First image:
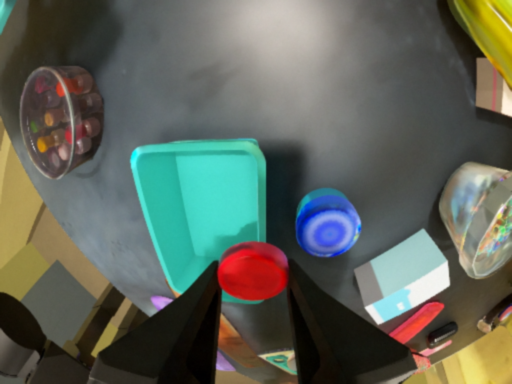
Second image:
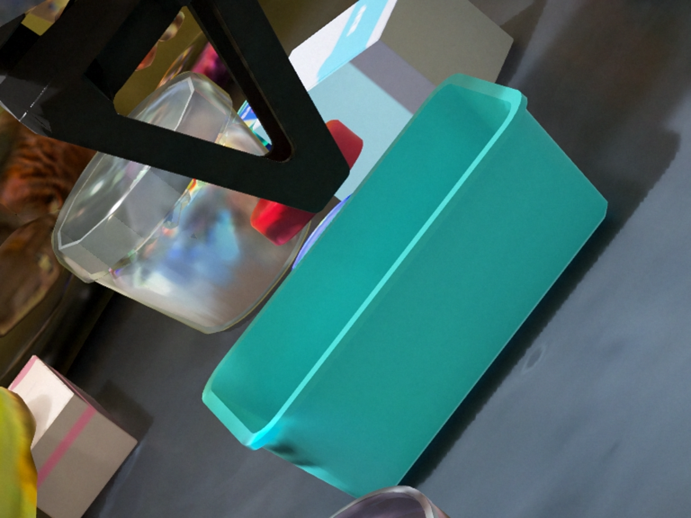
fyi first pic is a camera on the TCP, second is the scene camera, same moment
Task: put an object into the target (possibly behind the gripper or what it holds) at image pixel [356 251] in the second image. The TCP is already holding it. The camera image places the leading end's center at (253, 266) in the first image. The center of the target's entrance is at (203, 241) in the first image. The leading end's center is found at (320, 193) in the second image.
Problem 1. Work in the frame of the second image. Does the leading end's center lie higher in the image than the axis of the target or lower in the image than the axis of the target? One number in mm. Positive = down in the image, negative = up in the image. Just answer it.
-6.0
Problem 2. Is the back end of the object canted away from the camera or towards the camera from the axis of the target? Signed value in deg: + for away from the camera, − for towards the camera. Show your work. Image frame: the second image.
Leading end at (320, 193)
10 mm back along its center line: (291, 169)
If it were straight, that would be at (291, 170)
The difference has a component of 1.3 px away from the camera
At about 0.99 px/mm, that's 1.3 / 0.99 = 1.3 mm
Its back end leans asin(1.3 / 10) = 7° that way, so its leading end points towards the camera
Answer: 7
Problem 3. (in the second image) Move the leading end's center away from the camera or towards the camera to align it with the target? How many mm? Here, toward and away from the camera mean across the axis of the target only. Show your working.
The second image: leading end at (320, 193), target at (356, 251)
The first image: leading end at (253, 266), target at (203, 241)
Let g be the gap along the axis, d the offset away from the second image's camera, and s the offset downward in the second image
s ≈ -6.0 mm
In the second image it looks 16.6 mm out along the axis: 0.96 g + 0.29 d = 16.6
In the first image it looks 28.3 mm across the axis (right is positive): 0.9 d - 0.44 s = 28.3
Solving: g = 8.7 mm, d = 28.5 mm
Answer: 28.5 mm towards
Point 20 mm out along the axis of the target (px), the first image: (191, 267)
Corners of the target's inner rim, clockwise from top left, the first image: (133, 153), (257, 149), (260, 301), (175, 290)
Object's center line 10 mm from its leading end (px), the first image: (253, 281)
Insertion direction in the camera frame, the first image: [0.11, -0.44, 0.89]
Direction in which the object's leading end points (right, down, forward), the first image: [-0.02, -0.46, 0.89]
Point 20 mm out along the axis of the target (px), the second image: (295, 203)
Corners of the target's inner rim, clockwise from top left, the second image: (445, 81), (518, 104), (257, 439), (207, 386)
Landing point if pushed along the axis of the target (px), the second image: (345, 213)
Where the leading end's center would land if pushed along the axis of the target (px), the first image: (255, 255)
